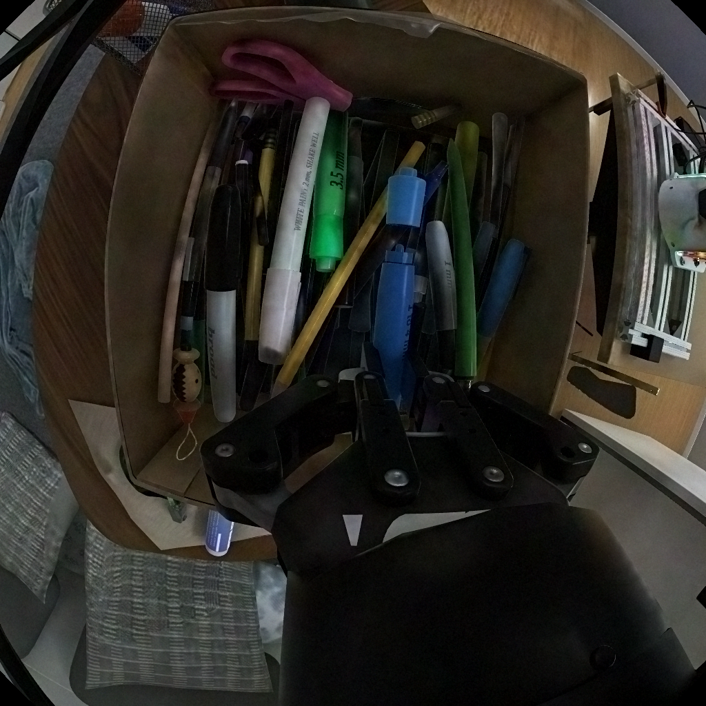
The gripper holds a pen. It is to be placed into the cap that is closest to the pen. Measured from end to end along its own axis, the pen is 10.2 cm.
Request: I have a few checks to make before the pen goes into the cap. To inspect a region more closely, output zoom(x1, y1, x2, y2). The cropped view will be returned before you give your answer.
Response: zoom(340, 190, 490, 340)
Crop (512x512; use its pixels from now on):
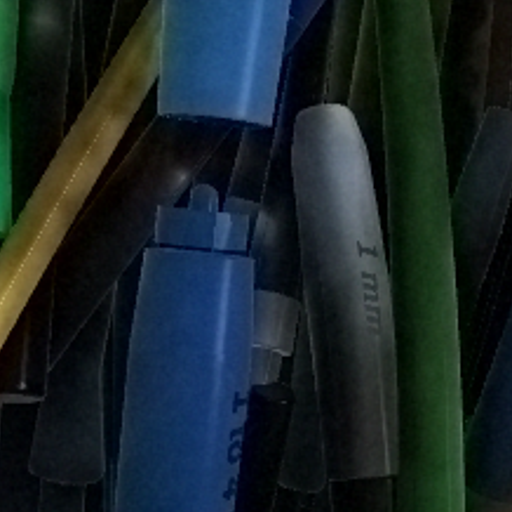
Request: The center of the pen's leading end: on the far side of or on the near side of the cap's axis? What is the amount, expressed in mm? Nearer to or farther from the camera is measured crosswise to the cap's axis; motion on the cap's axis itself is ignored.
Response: Can't tell exactly from this view: somewhere between 14.0 mm to the near side and 7.0 mm to the far side. A closer look or another angle would help.
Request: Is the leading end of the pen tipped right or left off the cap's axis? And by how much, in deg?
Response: 1° left
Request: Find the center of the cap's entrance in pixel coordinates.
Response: [214, 120]
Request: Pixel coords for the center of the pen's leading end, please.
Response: [205, 184]
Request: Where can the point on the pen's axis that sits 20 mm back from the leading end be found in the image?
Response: [193, 324]
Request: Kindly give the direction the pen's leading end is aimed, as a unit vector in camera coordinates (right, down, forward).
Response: [0.07, -0.95, -0.32]
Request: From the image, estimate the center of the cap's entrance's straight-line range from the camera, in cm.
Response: 15.7 cm
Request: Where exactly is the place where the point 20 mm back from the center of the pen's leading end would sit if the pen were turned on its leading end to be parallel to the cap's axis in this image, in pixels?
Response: [190, 324]
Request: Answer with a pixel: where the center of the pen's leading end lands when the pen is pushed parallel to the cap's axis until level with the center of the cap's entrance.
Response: [212, 120]
